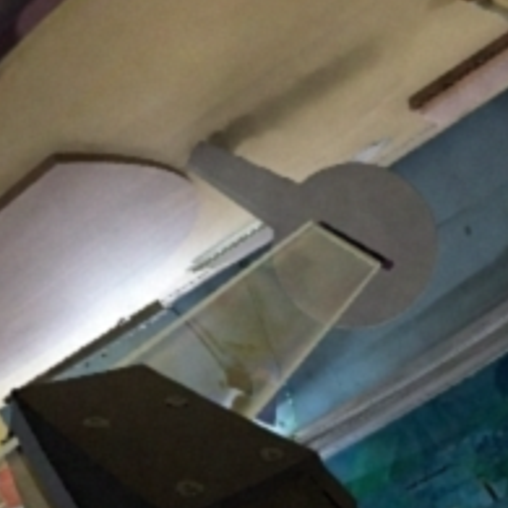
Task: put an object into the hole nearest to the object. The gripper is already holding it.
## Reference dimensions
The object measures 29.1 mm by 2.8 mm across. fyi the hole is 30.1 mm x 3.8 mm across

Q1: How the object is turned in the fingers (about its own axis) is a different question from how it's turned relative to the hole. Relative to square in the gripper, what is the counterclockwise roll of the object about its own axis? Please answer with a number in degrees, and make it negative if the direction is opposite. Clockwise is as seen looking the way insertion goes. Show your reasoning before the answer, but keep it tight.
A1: Across its leading end, its midline runs from (312, 222) to (380, 265)
Square in the fingers, that would run from (312, 222) to (380, 265)
So it's rolled about 0°
So: 0

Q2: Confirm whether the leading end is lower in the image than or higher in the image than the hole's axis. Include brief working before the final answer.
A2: Leading end at (346, 243), hole at (354, 246)
Gap along the axis ≈ 33.7 mm
Pushed straight in, it lands at (349, 241)
Its miss has a component of 4.3 px up in the image
Scale that way ≈ 2.47 px/mm
Offset = 4.3 / 2.47 = 1.7 mm
So: higher

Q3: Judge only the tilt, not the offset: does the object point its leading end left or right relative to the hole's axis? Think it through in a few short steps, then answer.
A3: Leading end at (346, 243)
50 mm back along its center line: (297, 292)
If it were straight, that would be at (338, 248)
The difference has a component of 42.2 px left
At about 3.67 px/mm, that's 42.2 / 3.67 = 11.5 mm
Its back end leans asin(11.5 / 50) = 13° that way, so its leading end points right
So: right

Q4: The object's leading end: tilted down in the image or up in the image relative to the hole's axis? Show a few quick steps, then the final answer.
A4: Leading end at (346, 243)
50 mm back along its center line: (297, 292)
If it were straight, that would be at (338, 248)
The difference has a component of 44.3 px down in the image
At about 3.67 px/mm, that's 44.3 / 3.67 = 12.1 mm
Its back end leans asin(12.1 / 50) = 14° that way, so its leading end points up in the image
So: up
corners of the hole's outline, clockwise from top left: (325, 223), (389, 260), (384, 268), (320, 231)
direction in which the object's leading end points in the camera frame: [0.37, -0.21, 0.91]
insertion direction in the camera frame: [0.15, 0.03, 0.99]
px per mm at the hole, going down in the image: 2.5
